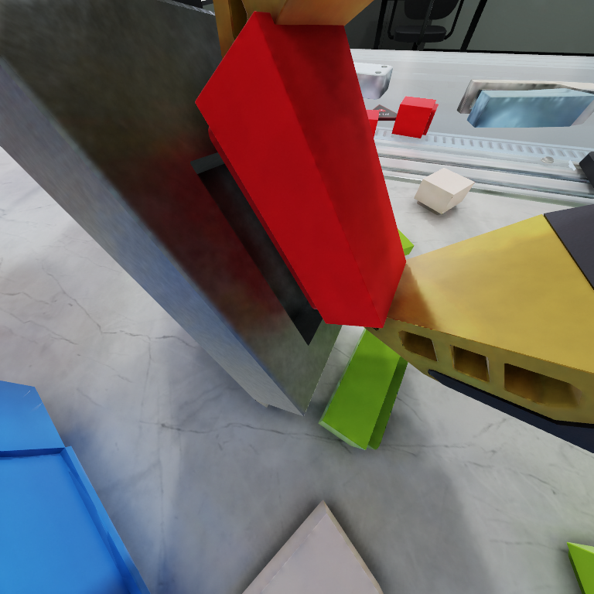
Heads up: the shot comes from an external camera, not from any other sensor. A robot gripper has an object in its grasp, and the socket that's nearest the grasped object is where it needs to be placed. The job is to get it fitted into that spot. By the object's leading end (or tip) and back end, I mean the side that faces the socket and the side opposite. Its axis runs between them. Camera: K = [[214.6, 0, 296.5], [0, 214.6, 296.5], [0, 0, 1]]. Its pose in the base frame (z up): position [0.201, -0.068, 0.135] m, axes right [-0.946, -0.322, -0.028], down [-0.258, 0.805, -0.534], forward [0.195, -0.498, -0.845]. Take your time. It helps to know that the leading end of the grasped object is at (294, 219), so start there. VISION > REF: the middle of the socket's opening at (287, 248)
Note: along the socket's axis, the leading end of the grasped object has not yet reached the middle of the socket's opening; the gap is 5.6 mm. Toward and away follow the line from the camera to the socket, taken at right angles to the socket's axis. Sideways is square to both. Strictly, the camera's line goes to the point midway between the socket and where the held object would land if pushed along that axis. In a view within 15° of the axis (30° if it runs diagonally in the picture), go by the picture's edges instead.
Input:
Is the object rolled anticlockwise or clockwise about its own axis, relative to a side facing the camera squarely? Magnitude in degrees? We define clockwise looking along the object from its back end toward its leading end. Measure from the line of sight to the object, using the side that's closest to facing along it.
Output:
15° anticlockwise
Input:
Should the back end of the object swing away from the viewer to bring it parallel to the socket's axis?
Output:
Yes
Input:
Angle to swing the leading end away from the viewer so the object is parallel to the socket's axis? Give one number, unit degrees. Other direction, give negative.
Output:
-5
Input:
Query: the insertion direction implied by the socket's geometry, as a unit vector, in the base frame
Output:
[0.84, 0.00, -0.55]
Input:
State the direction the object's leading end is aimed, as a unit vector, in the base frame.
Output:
[0.82, -0.09, -0.56]
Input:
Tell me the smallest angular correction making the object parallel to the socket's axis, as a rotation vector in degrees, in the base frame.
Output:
[3, -1, 4]
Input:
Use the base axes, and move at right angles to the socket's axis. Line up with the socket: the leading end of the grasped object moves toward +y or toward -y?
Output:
+y
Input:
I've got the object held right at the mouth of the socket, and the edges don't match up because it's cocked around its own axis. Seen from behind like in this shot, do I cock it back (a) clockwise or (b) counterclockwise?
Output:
a
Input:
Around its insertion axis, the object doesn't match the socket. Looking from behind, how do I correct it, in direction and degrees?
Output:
Clockwise by 2°
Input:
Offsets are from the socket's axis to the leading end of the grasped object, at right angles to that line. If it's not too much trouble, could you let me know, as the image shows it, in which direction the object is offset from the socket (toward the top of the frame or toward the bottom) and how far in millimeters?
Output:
Toward the top of the frame, 8.1 mm
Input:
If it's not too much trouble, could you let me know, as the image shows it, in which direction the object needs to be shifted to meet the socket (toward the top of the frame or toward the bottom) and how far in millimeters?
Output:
Toward the bottom of the frame, 8.1 mm
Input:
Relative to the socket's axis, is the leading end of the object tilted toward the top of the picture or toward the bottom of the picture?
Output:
Up
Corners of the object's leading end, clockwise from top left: (201, 127), (269, 104), (342, 268), (314, 313)
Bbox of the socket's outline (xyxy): [189, 137, 336, 346]
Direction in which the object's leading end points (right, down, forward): [-0.74, 0.02, 0.68]
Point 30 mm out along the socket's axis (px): (375, 223)
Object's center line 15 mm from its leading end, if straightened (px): (335, 203)
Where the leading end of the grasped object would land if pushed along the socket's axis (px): (281, 224)
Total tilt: 5°
